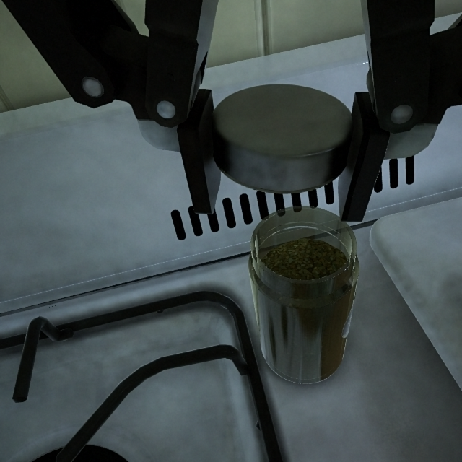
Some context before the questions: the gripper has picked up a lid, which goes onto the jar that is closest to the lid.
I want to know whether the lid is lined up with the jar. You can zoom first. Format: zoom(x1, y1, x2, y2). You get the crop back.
zoom(180, 60, 430, 310)
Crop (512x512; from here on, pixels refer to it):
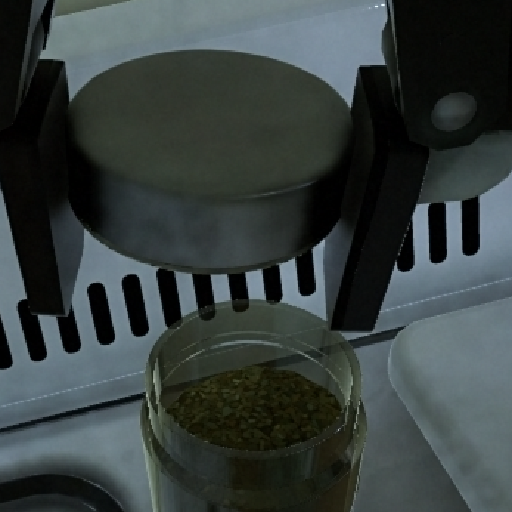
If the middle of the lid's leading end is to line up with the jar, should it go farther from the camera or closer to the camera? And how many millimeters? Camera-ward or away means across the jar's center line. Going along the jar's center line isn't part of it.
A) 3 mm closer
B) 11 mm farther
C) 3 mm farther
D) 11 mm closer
D
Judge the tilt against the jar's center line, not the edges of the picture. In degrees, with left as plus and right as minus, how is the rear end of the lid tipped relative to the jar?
-6°
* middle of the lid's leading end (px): (203, 186)
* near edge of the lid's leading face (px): (201, 276)
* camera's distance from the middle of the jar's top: 14.7 cm
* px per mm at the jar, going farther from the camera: 4.0
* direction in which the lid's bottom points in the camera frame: [0.03, 0.69, 0.73]
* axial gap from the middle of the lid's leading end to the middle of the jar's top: 34 mm
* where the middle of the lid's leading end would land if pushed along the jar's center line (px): (209, 330)
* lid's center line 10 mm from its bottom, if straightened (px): (201, 133)
